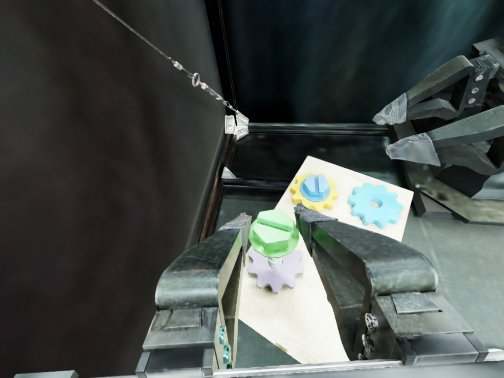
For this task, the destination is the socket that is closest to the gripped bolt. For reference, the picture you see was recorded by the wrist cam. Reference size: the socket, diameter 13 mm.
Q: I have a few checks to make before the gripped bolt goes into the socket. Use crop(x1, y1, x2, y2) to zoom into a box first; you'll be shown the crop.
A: crop(230, 220, 330, 320)
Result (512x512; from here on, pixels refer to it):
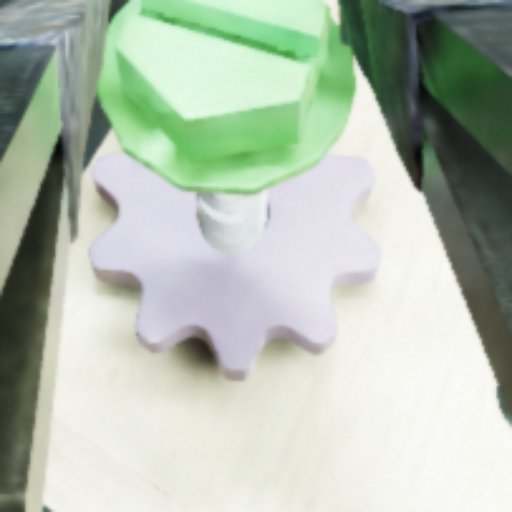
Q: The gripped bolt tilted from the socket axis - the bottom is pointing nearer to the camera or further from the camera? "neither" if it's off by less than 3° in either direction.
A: nearer
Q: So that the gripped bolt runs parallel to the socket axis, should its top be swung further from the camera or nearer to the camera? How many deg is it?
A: 4° nearer
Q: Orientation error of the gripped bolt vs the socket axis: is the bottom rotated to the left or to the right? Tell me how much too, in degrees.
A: 1° right
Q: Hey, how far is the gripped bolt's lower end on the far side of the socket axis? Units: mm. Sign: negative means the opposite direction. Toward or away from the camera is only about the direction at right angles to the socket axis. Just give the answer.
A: -8.9
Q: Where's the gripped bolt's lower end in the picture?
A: (232, 222)
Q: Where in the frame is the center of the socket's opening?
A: (232, 210)
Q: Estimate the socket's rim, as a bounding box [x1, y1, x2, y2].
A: [195, 174, 269, 247]
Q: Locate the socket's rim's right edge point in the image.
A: (269, 211)
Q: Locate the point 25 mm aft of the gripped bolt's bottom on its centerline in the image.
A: (228, 153)
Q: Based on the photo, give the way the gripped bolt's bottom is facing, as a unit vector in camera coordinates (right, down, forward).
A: [0.10, 0.65, 0.75]
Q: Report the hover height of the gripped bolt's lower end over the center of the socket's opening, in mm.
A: 20.9
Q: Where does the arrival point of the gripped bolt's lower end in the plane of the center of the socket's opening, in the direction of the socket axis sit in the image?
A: (232, 260)
